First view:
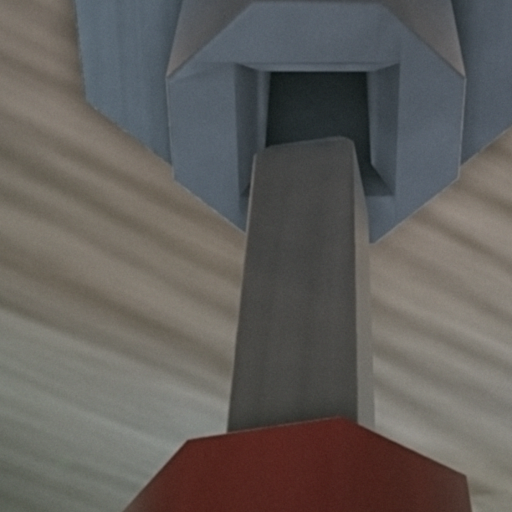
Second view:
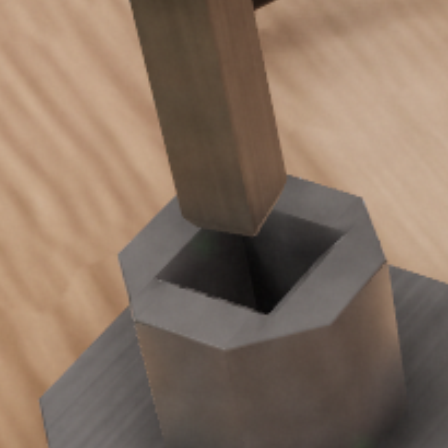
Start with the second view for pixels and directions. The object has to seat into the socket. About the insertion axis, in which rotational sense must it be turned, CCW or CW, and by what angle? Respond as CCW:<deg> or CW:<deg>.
CW:10
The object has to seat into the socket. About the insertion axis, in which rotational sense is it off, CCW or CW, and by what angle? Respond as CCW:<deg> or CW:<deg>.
CCW:10
